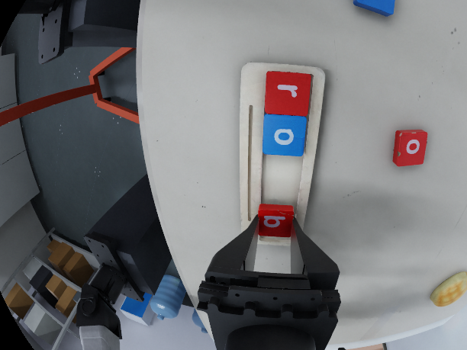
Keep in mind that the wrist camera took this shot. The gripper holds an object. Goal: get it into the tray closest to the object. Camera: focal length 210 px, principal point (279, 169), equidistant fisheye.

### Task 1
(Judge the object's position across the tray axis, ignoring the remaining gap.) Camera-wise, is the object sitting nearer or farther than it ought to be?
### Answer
farther

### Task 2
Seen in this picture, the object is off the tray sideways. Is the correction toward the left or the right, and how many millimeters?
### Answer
Toward the right, 2.7 mm

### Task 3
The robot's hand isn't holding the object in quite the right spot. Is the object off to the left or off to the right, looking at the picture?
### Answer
It's off to the left.
